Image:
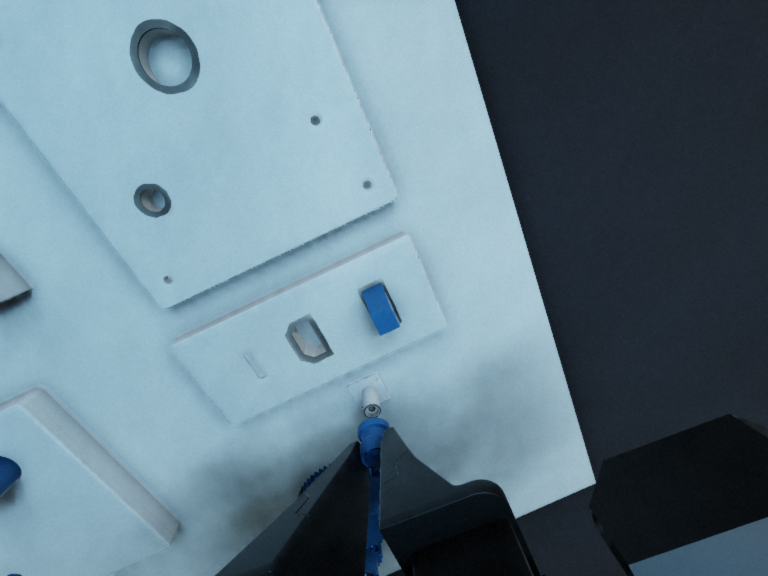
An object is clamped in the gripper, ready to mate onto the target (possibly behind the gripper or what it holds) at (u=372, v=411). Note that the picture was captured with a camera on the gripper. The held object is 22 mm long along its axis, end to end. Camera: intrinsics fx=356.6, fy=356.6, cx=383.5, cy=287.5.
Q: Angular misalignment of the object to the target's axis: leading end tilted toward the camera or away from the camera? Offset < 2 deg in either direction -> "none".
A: toward

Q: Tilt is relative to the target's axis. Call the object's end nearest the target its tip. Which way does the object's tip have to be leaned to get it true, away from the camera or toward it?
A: Away

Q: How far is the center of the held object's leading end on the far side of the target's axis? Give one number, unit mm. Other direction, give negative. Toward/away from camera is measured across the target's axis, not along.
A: 0

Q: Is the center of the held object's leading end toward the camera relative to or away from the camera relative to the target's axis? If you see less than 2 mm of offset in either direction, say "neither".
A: neither

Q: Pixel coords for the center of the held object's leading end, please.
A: (373, 428)

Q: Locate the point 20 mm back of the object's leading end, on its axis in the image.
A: (378, 468)

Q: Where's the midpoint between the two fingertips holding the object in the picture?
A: (378, 440)

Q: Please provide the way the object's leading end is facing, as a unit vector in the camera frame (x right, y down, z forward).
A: [-0.12, -0.46, 0.88]

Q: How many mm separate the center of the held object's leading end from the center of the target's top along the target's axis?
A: 12 mm

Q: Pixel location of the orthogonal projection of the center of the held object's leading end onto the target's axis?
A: (375, 429)

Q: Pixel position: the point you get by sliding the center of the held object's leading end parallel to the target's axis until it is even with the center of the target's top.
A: (371, 411)

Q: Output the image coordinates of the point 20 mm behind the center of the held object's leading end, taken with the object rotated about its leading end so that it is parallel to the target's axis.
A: (378, 464)
